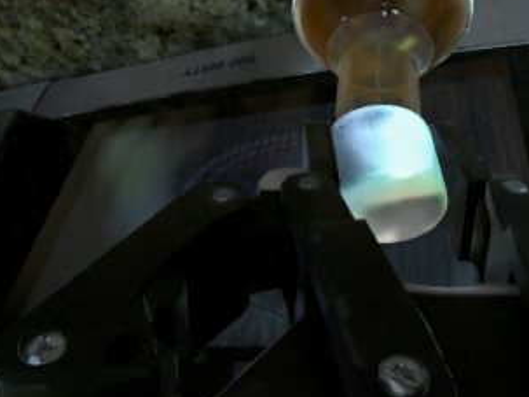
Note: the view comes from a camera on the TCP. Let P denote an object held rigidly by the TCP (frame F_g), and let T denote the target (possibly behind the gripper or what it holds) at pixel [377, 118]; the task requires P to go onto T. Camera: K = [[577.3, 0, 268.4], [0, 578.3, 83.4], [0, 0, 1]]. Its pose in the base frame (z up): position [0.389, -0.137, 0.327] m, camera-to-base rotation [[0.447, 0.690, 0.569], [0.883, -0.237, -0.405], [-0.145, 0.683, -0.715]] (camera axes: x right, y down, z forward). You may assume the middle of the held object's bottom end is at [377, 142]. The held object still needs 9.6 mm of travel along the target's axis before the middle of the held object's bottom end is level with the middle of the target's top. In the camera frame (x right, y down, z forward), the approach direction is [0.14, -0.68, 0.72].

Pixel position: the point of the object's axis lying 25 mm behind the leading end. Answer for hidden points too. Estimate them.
[388, 215]
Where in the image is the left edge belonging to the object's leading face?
[324, 145]
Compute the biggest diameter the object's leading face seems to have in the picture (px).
106 px
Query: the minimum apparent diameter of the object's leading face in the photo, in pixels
72 px
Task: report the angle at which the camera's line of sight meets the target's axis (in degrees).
46 deg
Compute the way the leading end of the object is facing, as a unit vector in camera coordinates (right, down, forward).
[0.03, -0.66, 0.75]
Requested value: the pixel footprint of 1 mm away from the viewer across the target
2.3
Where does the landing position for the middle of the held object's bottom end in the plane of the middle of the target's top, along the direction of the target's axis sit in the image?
[377, 118]
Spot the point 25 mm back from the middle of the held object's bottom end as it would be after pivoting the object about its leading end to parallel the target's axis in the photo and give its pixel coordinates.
[376, 216]
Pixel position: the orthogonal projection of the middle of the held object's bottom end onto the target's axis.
[377, 142]
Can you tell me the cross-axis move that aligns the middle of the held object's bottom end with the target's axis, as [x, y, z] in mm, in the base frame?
[-0.1, 0.0, 0.0]
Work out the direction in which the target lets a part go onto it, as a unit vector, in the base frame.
[0.00, 0.00, -1.00]
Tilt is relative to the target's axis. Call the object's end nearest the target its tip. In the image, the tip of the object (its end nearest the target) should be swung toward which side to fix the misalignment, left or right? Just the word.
right
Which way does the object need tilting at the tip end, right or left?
Right
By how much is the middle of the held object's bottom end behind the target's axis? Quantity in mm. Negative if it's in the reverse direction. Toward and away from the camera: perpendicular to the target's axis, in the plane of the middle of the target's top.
0.0
